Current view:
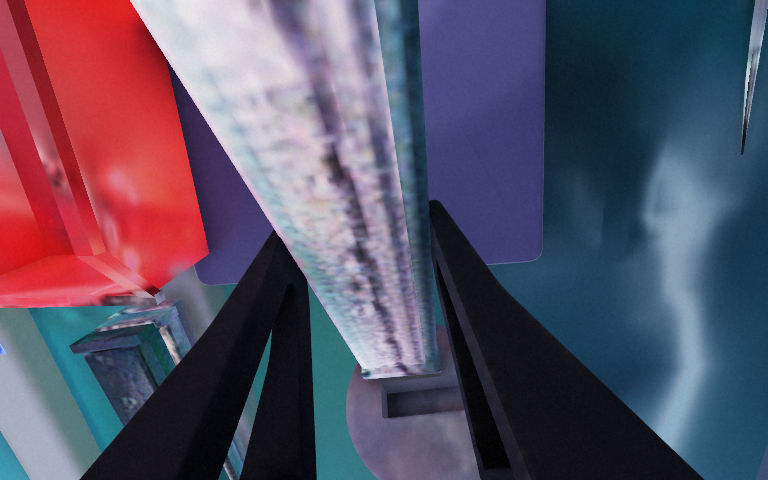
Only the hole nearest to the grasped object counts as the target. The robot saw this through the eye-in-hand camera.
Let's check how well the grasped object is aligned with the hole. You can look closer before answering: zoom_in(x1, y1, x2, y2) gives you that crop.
zoom_in(230, 100, 600, 470)
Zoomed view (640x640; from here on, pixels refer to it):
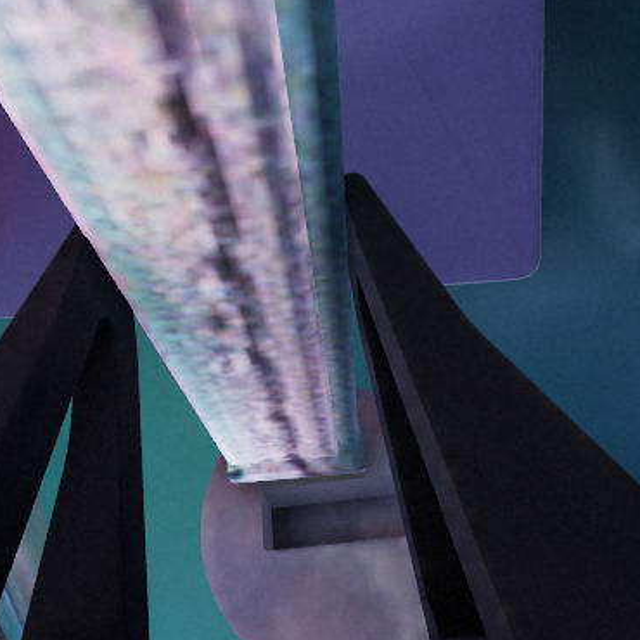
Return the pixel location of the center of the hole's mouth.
[333, 511]
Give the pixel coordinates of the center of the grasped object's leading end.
[296, 454]
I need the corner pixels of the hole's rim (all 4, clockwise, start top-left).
[260, 489], [400, 473], [413, 535], [263, 551]
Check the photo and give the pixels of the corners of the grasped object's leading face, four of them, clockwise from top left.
[231, 436], [358, 424], [365, 472], [231, 484]
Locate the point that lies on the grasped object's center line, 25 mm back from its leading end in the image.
[285, 422]
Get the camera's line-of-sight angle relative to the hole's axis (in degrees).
17 deg
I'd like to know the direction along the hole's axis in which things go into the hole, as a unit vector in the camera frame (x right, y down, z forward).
[0.18, 0.67, 0.72]
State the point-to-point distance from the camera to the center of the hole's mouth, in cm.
17.7 cm
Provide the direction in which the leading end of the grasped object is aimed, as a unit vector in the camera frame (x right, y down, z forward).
[0.15, 0.63, 0.76]
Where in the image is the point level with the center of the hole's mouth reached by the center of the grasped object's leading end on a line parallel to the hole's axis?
[299, 463]
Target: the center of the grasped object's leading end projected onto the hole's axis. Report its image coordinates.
[331, 503]
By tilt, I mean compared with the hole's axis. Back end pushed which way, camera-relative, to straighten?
Away from the camera.
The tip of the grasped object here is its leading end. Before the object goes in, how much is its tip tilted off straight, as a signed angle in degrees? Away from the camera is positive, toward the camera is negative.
+3°
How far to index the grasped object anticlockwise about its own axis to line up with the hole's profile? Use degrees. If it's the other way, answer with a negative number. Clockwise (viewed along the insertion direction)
1
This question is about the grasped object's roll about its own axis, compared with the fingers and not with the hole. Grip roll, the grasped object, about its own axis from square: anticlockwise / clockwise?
Clockwise
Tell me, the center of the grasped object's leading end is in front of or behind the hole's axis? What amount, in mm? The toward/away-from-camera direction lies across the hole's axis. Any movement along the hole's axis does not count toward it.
Behind, 17 mm
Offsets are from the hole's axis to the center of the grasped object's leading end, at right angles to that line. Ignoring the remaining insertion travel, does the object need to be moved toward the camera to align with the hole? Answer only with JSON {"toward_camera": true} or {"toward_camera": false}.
{"toward_camera": true}
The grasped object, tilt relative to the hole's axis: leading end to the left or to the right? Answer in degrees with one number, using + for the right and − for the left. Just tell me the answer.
-1
